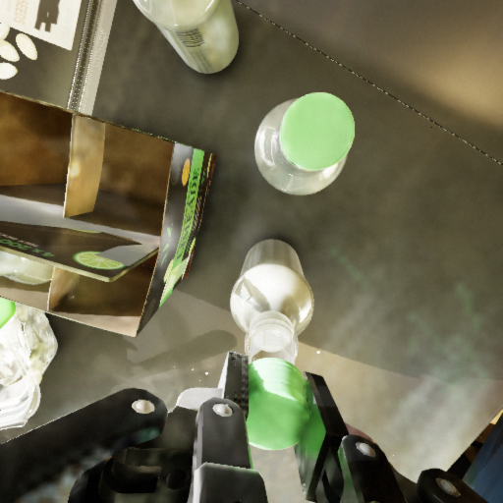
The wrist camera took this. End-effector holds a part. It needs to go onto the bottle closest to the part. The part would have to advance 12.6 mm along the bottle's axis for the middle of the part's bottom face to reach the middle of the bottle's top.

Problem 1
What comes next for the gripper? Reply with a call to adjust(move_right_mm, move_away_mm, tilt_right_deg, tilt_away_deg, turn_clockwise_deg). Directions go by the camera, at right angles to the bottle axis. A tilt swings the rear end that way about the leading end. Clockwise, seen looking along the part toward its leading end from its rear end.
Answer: adjust(-0.2, -0.1, 0, -6, 0)
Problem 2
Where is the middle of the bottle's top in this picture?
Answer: (271, 366)
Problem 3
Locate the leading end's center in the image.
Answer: (271, 385)
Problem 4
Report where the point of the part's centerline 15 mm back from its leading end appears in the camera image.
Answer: (271, 417)
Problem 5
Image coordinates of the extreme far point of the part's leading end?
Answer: (271, 411)
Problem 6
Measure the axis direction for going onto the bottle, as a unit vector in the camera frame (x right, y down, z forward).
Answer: [0.06, -0.22, 0.97]
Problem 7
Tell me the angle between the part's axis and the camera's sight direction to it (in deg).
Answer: 41 degrees
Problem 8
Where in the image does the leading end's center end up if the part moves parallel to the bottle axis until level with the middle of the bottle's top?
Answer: (271, 366)
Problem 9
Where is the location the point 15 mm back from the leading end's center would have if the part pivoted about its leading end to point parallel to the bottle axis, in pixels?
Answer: (271, 412)
